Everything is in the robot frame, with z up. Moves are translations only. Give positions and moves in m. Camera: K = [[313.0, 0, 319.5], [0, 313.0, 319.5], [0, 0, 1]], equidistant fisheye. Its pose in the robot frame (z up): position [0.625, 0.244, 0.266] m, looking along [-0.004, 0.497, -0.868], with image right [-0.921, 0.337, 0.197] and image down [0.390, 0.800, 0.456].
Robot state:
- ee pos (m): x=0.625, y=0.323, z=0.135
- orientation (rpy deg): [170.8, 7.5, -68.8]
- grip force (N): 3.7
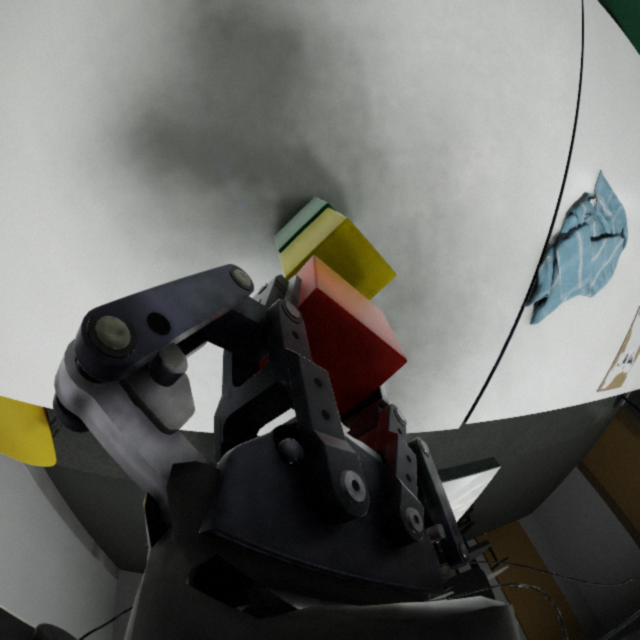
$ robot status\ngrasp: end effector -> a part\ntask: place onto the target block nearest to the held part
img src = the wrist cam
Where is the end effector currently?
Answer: x=0.625, y=0.323, z=0.135
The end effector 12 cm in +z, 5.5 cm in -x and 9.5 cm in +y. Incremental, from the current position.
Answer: x=-0.055, y=0.095, z=0.120
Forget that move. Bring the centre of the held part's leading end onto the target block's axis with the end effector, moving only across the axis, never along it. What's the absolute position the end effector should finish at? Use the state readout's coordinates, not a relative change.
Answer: x=0.602, y=0.316, z=0.135
